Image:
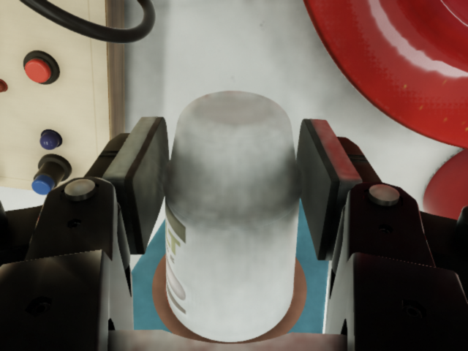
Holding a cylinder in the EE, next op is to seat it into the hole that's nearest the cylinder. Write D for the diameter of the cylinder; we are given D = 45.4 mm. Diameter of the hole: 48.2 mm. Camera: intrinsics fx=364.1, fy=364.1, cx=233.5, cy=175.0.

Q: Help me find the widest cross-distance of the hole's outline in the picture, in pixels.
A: 130 px
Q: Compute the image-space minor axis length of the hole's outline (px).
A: 107 px
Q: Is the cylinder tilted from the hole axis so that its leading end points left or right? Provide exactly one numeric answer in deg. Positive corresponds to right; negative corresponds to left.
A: -0.4
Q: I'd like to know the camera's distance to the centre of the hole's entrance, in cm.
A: 14.2 cm
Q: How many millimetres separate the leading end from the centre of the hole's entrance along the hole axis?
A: 2 mm
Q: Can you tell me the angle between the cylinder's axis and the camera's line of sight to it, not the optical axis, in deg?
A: 36.9°
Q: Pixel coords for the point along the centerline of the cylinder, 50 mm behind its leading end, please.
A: (233, 171)
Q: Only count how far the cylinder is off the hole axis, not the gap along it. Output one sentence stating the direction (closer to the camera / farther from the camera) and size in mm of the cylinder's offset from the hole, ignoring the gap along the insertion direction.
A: The cylinder is 3 mm closer to the camera.
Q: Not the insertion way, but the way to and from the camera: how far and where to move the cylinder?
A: 3 mm farther from the camera
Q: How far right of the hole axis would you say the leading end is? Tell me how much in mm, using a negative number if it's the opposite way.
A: 0
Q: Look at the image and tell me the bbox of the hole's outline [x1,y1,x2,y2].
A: [164, 232, 294, 340]
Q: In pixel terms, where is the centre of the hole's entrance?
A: (229, 278)
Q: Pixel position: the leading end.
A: (229, 282)
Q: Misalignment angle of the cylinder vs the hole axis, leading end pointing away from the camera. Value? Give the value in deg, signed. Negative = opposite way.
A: 0.5
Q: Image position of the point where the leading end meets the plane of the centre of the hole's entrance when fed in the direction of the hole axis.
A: (229, 286)
